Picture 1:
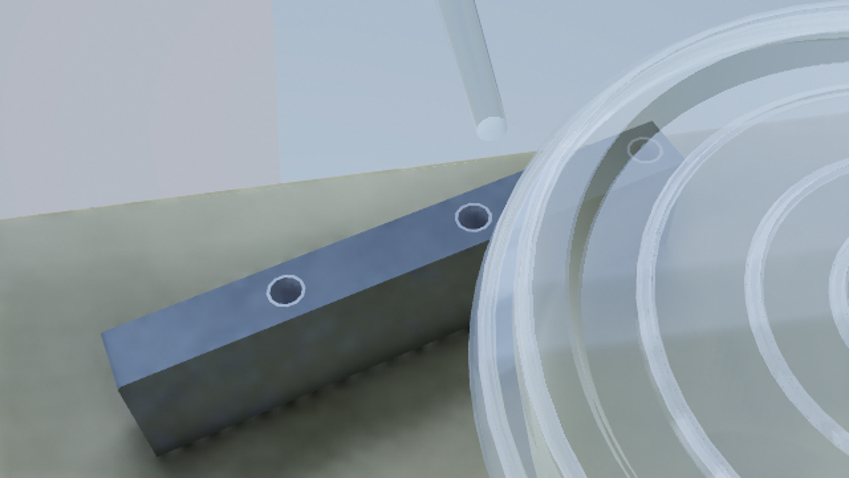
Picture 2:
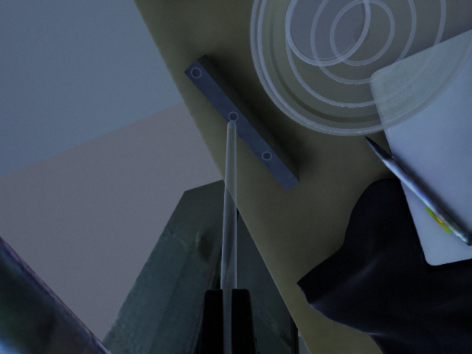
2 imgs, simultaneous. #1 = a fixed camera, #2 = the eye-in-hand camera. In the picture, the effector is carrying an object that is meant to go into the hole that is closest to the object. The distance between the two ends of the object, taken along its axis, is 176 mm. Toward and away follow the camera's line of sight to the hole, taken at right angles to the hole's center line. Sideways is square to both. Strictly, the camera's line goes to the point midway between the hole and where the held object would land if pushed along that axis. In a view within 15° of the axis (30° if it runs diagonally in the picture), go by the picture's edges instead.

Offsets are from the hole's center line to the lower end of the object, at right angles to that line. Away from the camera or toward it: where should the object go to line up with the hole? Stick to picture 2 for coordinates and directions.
Away from it

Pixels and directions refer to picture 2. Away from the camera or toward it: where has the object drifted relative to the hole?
Toward it

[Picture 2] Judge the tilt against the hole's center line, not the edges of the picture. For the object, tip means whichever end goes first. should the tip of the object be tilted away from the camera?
yes

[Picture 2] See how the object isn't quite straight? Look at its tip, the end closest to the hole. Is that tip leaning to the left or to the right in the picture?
Left

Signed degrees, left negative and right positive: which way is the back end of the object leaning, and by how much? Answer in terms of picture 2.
+11°

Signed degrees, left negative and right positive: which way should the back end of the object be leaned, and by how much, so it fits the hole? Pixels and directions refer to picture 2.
-11°

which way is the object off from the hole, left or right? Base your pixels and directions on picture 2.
right
